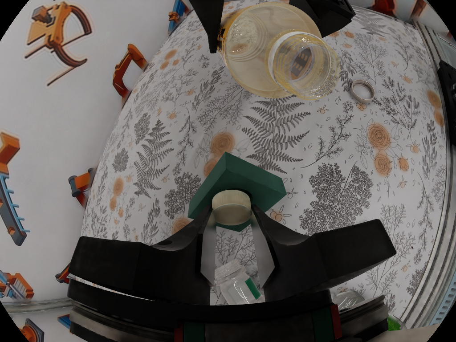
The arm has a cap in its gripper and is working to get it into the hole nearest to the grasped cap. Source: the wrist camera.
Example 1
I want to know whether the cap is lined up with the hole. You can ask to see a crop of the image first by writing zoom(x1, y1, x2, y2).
zoom(180, 140, 280, 240)
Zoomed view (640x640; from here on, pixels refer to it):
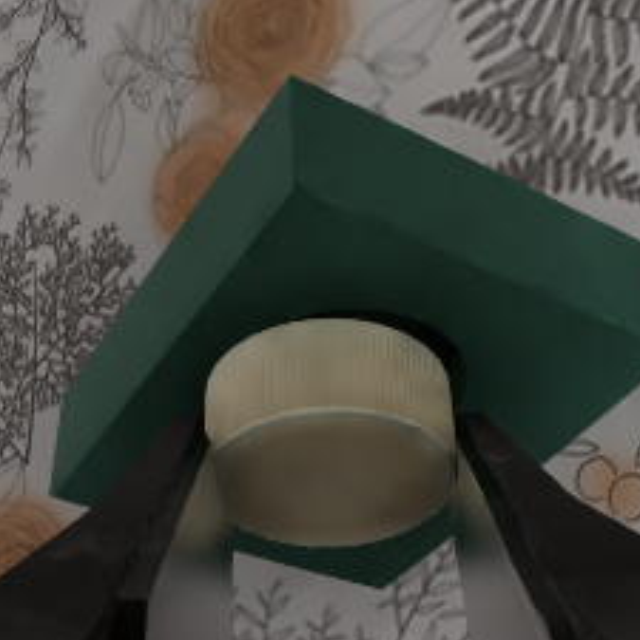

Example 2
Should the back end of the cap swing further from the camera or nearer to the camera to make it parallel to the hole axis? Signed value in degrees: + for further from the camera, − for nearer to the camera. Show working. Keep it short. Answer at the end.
If it were straight, the cap would be seen about 52° from end-on
It's seen about 53° from end-on
Its back end leans 53 - 52 = 1° further from the camera, so its leading end points nearer to the camera
Answer: -1

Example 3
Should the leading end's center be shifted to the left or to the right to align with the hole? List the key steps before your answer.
Leading end at [327, 397], hole at [348, 389]
Gap along the axis ≈ 4.6 mm
Pushed straight in, it lands at [326, 369]
Its miss has a component of 20.9 px to the left
Scale that way ≈ 7.74 px/mm
Offset = 20.9 / 7.74 = 2.7 mm
Answer: right

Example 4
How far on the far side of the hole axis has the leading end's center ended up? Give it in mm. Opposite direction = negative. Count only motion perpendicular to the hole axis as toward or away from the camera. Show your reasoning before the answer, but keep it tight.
Leading end at [327, 397], hole at [348, 389]
Gap along the axis ≈ 4.6 mm
Pushed straight in, it lands at [326, 369]
Its miss has a component of 20.8 px nearer to the camera
Scale that way ≈ 4.81 px/mm
Offset = 20.8 / 4.81 = 4.3 mm
Answer: -4.3

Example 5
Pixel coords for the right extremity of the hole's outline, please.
[467, 381]

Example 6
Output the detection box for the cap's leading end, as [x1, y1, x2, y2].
[206, 317, 448, 465]

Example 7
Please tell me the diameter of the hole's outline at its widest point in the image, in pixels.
237 px

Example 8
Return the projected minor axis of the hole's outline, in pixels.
146 px

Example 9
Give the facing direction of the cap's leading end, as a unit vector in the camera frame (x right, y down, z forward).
[-0.01, -0.68, 0.73]

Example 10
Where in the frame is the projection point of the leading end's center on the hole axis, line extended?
[350, 416]
